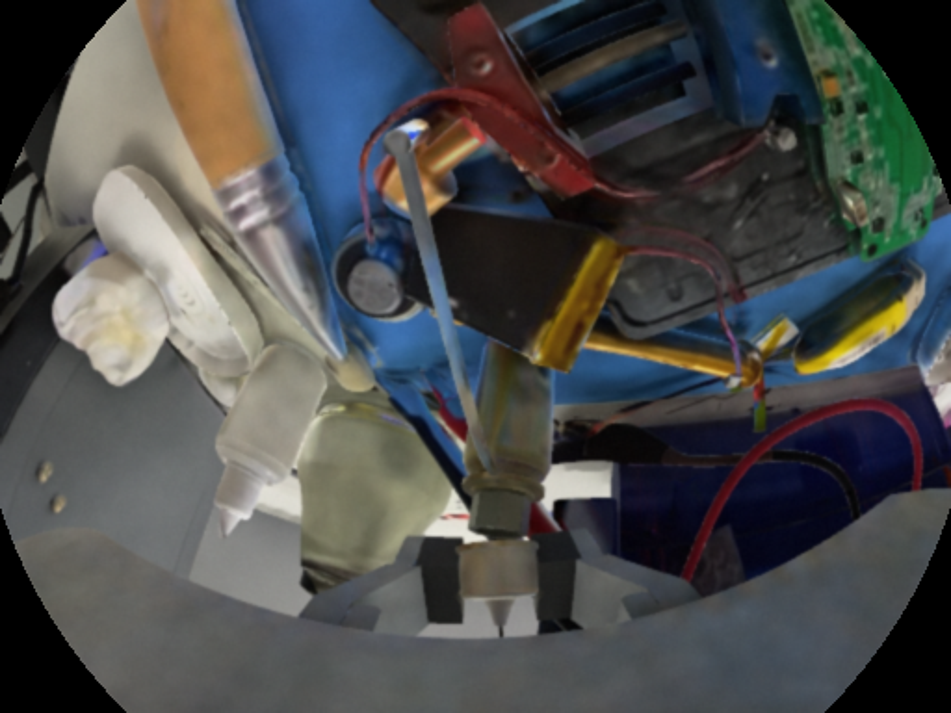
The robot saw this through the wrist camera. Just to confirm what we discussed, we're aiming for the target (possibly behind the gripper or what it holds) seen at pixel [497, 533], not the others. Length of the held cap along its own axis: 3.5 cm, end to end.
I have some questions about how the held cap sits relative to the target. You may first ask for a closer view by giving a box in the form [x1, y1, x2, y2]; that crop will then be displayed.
[390, 460, 580, 650]
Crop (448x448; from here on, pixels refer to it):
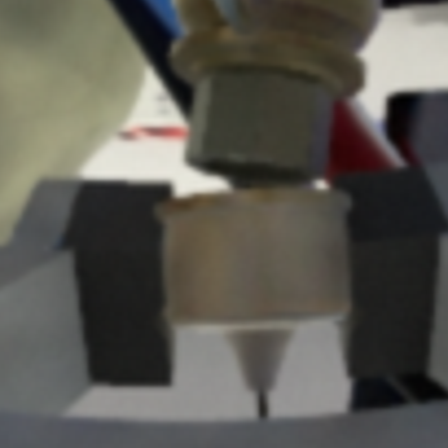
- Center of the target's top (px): (254, 171)
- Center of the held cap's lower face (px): (253, 206)
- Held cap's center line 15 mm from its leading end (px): (259, 349)
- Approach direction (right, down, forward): [0.15, -0.75, 0.64]
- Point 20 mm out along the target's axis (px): (223, 371)
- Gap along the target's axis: 3 mm
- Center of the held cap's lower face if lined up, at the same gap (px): (250, 199)
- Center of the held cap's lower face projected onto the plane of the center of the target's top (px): (256, 180)
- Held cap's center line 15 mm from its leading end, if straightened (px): (231, 348)
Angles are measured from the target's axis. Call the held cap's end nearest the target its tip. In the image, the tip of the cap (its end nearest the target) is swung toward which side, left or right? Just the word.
left
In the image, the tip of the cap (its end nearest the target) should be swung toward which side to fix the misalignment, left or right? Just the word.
right
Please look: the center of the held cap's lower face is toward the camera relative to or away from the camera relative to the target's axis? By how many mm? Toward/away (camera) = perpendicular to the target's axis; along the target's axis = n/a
Unclear from this view: somewhere between 1 mm toward and 9 mm away. I'd look again from closer, or from another side.
